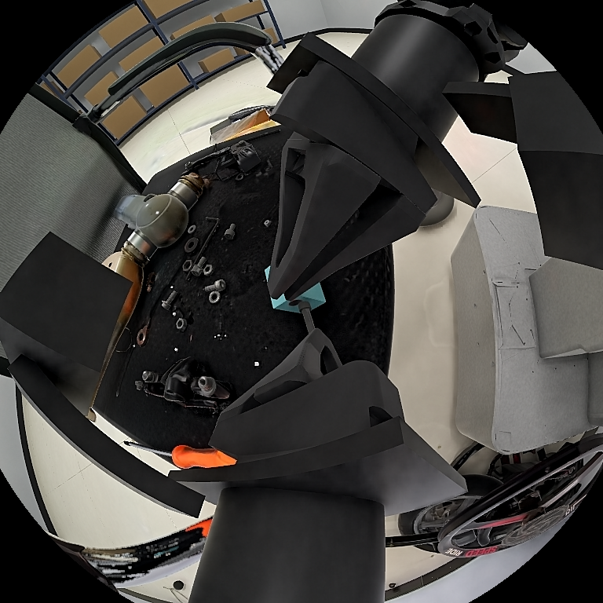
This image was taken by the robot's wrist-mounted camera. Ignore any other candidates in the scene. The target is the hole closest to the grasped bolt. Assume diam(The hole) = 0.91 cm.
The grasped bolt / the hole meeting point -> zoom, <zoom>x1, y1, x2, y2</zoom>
<zoom>230, 240, 330, 340</zoom>
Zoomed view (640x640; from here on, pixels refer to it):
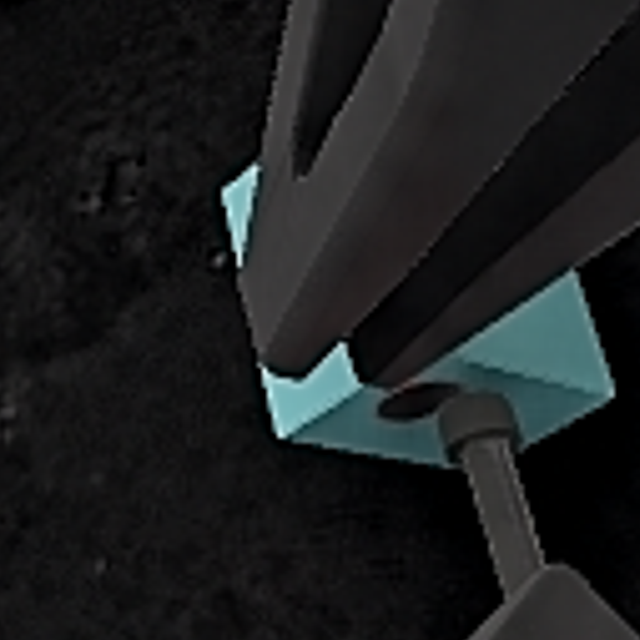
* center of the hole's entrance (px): (419, 401)
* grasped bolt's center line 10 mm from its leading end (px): (495, 489)

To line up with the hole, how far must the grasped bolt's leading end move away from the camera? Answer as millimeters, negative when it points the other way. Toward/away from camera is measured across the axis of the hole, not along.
+0.3
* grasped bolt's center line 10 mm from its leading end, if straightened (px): (496, 495)

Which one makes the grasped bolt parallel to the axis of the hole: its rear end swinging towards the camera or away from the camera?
away
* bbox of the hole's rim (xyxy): [377, 381, 461, 420]
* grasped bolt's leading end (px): (471, 407)
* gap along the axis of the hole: 2.3 mm
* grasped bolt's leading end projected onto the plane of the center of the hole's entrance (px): (465, 387)
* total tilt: 8°
